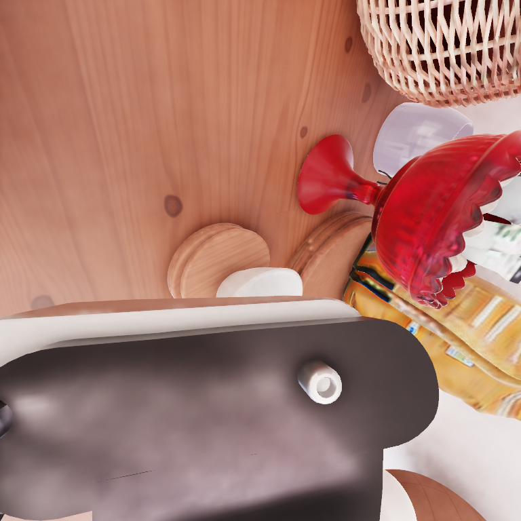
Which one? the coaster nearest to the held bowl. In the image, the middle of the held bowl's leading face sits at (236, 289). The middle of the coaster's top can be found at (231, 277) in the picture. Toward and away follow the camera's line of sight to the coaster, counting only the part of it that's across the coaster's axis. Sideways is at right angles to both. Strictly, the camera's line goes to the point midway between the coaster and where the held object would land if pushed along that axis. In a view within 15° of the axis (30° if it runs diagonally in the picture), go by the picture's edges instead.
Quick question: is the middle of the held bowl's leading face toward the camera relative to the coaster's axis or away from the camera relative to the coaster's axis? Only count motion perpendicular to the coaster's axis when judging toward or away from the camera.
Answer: away
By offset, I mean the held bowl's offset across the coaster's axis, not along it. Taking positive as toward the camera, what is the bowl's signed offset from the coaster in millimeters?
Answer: -7.6 mm
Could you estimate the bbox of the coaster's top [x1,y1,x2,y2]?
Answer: [183, 231, 270, 317]
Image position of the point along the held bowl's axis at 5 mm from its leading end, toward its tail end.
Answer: (239, 293)
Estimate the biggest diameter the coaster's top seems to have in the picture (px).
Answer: 101 px
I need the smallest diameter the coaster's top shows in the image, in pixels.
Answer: 69 px
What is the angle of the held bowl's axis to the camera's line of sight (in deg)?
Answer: 51°
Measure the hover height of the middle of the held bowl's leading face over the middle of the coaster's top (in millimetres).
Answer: 8.1 mm
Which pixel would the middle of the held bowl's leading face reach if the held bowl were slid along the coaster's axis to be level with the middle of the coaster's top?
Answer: (231, 284)
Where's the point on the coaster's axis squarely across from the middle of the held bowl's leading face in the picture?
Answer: (235, 282)
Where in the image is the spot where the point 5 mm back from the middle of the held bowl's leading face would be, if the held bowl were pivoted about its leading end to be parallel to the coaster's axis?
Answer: (239, 292)
